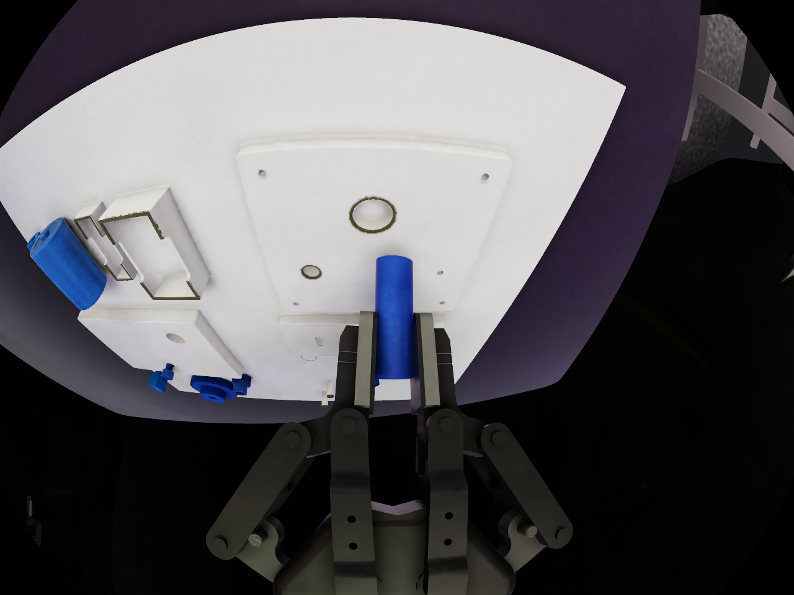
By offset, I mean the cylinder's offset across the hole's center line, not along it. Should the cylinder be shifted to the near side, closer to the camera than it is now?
Yes
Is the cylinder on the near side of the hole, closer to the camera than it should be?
No
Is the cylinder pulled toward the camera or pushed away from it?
pushed
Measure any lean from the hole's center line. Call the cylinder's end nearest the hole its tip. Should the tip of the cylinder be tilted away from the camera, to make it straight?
Yes
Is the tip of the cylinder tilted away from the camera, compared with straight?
No
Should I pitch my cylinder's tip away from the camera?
Yes.
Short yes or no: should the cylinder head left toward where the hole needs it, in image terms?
Yes
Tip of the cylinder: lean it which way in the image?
Left
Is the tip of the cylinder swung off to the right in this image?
Yes.
